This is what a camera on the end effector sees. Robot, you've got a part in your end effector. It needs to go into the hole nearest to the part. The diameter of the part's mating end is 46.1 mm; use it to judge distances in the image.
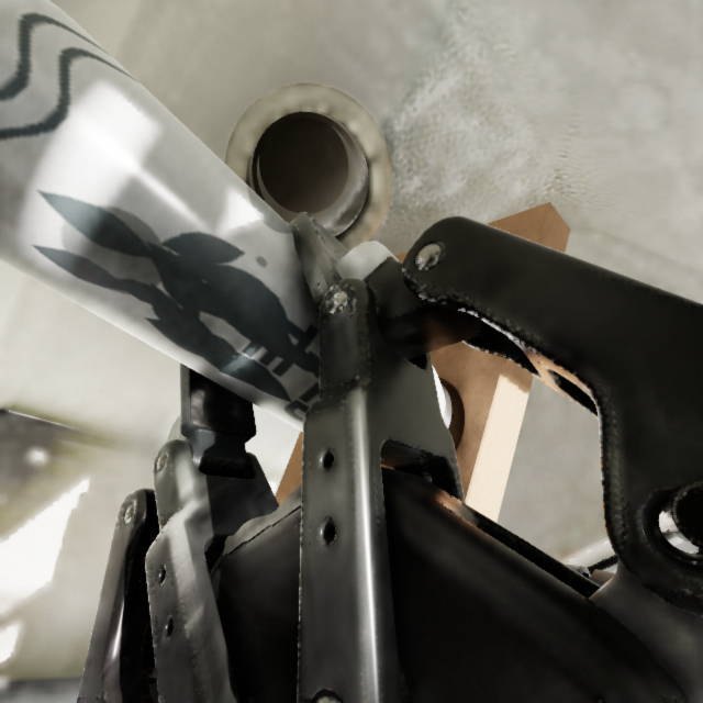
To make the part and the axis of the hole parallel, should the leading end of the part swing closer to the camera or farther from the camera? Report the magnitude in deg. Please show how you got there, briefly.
If it were straight, the part would be seen about 47° from end-on
It's seen about 46° from end-on
Its back end leans 47 - 46 = 1° closer to the camera, so its leading end points farther from the camera
Answer: 1° closer
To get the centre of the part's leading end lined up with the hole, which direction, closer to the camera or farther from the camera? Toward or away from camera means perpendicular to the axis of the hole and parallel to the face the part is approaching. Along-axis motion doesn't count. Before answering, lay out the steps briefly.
Leading end at (407, 420), hole at (419, 425)
Gap along the axis ≈ 12.1 mm
Pushed straight in, it lands at (425, 428)
Its miss has a component of 7.2 px closer to the camera
Scale that way ≈ 1.65 px/mm
Offset = 7.2 / 1.65 = 4.4 mm
Answer: Farther
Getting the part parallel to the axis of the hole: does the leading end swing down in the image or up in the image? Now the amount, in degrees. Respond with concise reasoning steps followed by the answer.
Leading end at (407, 420)
50 mm back along its center line: (323, 357)
If it were straight, that would be at (311, 376)
The difference has a component of 22.3 px up in the image
At about 2.83 px/mm, that's 22.3 / 2.83 = 7.9 mm
Its back end leans asin(7.9 / 50) = 9° that way, so its leading end points down in the image
Answer: 9° up
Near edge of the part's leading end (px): (444, 437)
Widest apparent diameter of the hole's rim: 106 px
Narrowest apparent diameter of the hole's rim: 78 px
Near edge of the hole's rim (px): (459, 443)
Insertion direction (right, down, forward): [0.76, 0.41, 0.50]
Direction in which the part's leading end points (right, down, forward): [0.68, 0.54, 0.50]
